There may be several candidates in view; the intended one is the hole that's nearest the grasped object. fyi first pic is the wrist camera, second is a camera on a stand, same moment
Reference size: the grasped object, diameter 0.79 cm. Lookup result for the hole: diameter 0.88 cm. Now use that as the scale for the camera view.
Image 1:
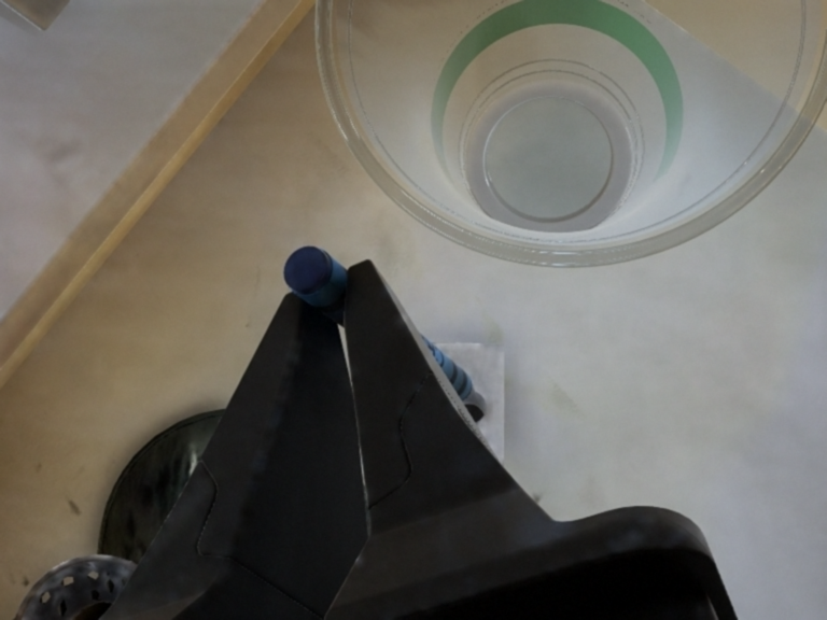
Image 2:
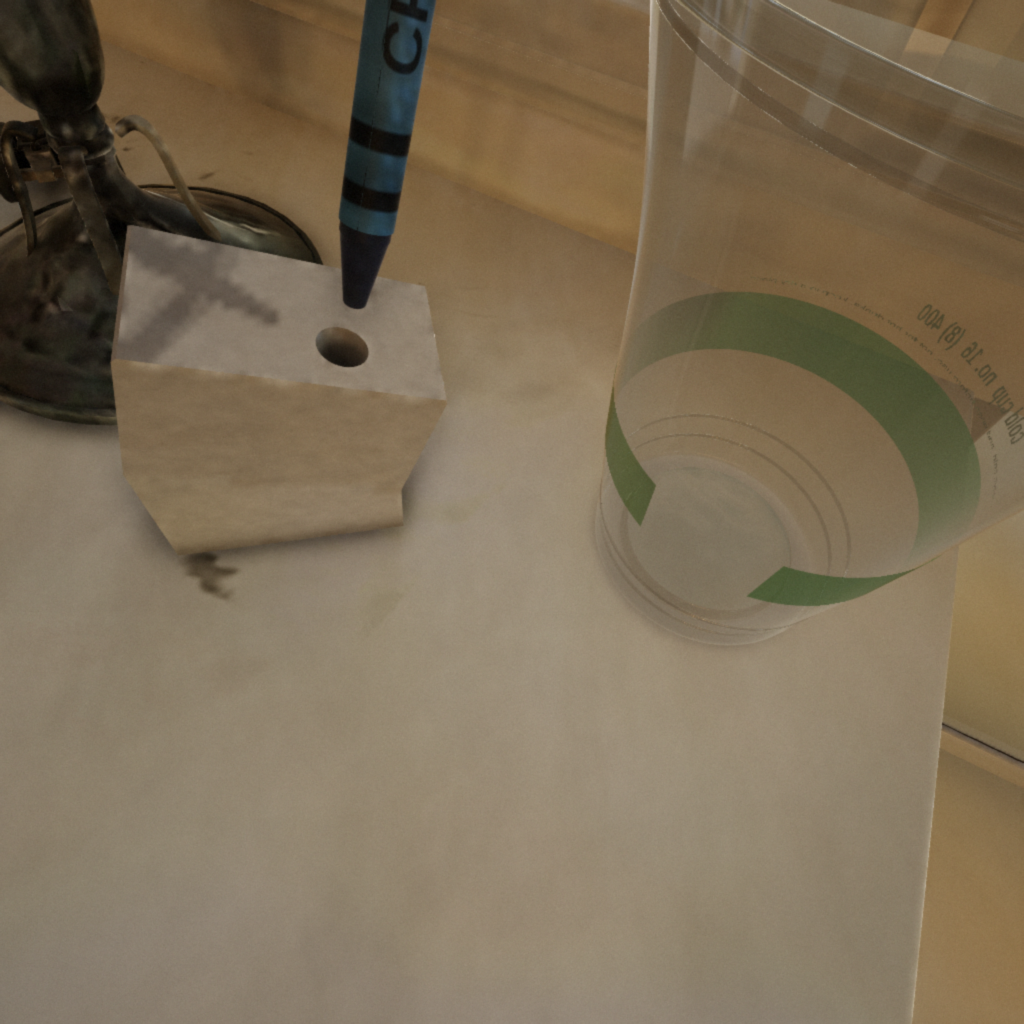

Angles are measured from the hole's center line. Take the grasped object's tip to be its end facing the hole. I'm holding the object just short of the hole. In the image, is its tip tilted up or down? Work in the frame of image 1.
Up
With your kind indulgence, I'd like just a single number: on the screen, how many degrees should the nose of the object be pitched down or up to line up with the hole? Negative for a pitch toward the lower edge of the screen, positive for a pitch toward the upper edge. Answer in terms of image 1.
-1.6°
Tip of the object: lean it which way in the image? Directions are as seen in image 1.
Left
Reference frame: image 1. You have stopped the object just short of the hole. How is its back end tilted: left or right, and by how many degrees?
Left, 17.6°
